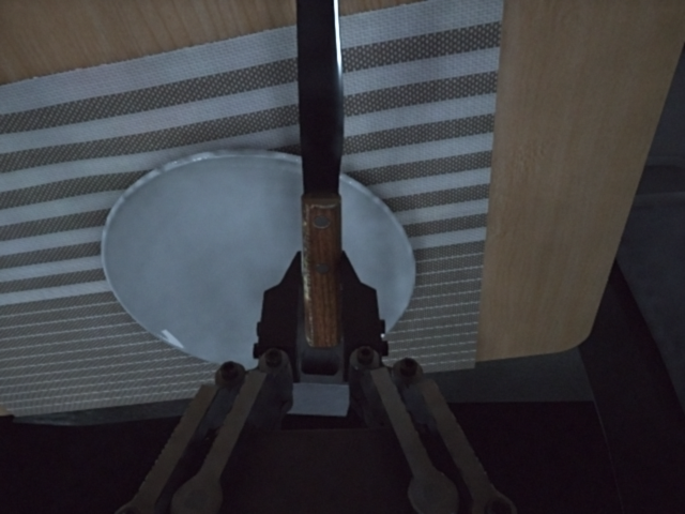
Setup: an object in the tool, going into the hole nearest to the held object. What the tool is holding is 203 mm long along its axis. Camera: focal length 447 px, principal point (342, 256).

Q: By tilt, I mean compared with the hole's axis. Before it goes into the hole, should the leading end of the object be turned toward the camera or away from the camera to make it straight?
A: toward

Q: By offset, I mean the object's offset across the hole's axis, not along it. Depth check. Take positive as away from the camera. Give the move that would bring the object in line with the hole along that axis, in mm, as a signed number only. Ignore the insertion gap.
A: +3.3

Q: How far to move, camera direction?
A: 3.3 mm away from the camera.

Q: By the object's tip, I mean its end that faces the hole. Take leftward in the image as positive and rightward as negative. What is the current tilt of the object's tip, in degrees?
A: -6°
